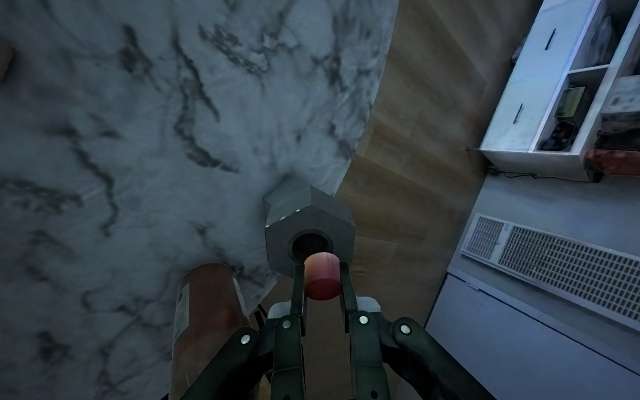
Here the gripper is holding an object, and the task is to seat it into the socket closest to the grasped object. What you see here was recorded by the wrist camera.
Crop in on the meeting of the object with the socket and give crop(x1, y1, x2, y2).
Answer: crop(260, 230, 360, 330)
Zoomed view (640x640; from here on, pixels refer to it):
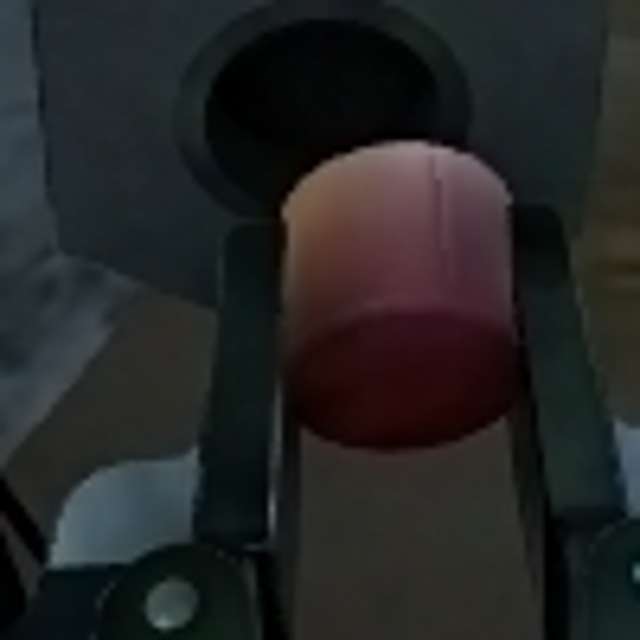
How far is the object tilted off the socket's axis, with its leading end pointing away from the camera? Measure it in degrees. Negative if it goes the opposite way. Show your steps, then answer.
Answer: If it were straight, the object would be seen about 42° from end-on
It's seen about 52° from end-on
Its back end leans 52 - 42 = 10° further from the camera, so its leading end points nearer to the camera
Answer: -10
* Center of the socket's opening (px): (323, 120)
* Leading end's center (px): (396, 220)
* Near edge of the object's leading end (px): (392, 141)
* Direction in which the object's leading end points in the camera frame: [-0.06, -0.58, 0.81]
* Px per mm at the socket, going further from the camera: 6.8
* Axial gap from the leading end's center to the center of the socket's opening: 18.7 mm
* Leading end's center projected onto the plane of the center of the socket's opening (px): (385, 111)
